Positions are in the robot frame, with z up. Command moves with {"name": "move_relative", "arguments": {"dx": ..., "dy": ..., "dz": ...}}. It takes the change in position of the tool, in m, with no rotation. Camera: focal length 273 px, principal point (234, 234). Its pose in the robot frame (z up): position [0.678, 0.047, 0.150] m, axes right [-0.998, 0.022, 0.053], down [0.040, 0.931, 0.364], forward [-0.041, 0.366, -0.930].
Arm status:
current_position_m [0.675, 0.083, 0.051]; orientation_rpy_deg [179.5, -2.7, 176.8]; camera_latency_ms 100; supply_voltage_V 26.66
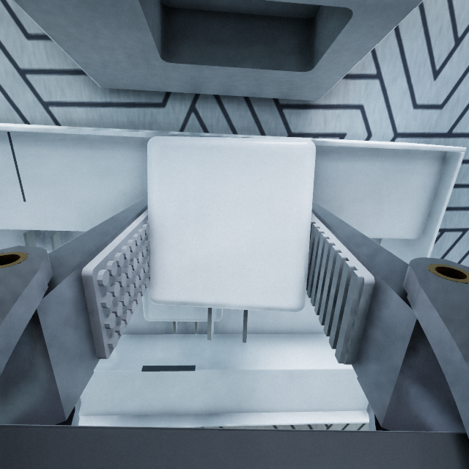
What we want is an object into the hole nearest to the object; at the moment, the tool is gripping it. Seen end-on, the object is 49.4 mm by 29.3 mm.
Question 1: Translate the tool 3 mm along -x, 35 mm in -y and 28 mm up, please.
{"name": "move_relative", "arguments": {"dx": -0.003, "dy": -0.035, "dz": 0.028}}
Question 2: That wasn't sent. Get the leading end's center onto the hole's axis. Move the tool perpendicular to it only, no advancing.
{"name": "move_relative", "arguments": {"dx": -0.002, "dy": -0.001, "dz": 0.004}}
